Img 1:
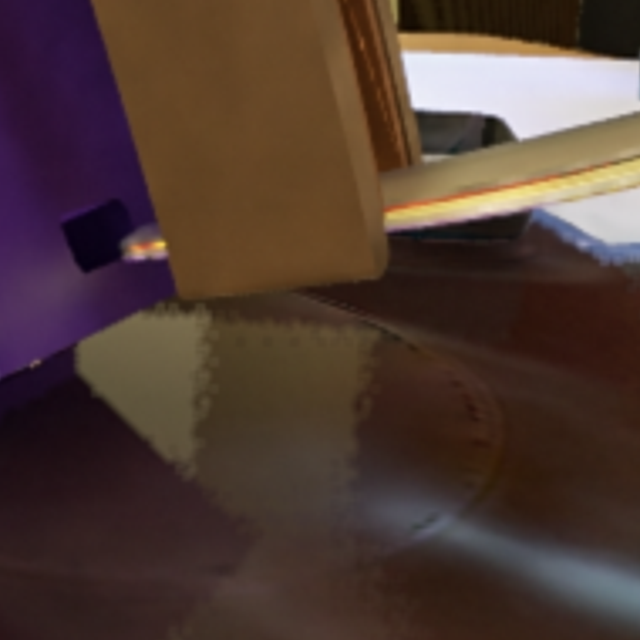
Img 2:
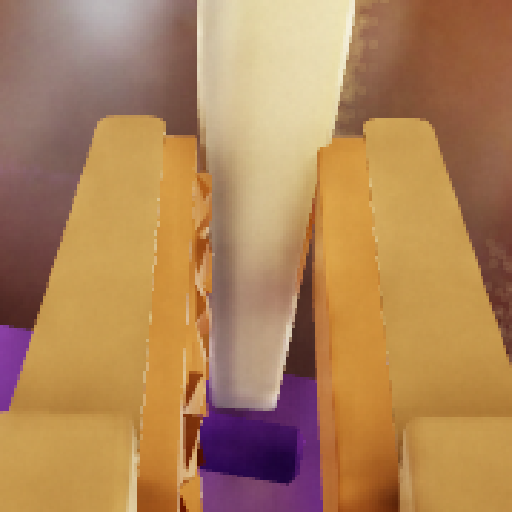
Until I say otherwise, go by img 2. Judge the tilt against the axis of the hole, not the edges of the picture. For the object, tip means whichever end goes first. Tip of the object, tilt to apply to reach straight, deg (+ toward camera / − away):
-12°
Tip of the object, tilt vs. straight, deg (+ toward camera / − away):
12°
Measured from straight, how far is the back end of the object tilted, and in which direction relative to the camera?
12°, away from the camera
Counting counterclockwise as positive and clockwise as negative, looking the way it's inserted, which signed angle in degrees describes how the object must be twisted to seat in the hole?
-9°
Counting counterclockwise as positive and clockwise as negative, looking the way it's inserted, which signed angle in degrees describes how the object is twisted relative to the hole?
9°
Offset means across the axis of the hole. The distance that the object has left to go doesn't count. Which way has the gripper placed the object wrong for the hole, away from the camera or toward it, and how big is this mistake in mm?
Away from the camera, 1.6 mm.
